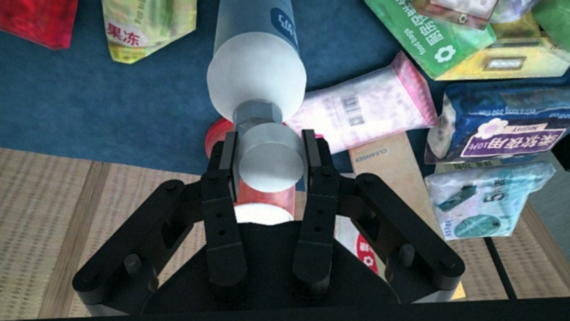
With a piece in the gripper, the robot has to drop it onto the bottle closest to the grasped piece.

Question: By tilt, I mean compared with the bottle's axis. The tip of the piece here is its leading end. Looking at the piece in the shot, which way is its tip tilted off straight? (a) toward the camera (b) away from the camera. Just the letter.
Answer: b
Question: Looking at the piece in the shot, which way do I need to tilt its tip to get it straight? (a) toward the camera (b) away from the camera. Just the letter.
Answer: a
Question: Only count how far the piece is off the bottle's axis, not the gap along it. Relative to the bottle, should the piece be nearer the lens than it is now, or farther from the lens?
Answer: Farther
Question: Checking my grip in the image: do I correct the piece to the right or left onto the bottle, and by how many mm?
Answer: Left, 7.1 mm
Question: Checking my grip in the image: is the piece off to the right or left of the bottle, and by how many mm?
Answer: Right, 7.1 mm
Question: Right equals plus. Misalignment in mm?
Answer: 7.1 mm
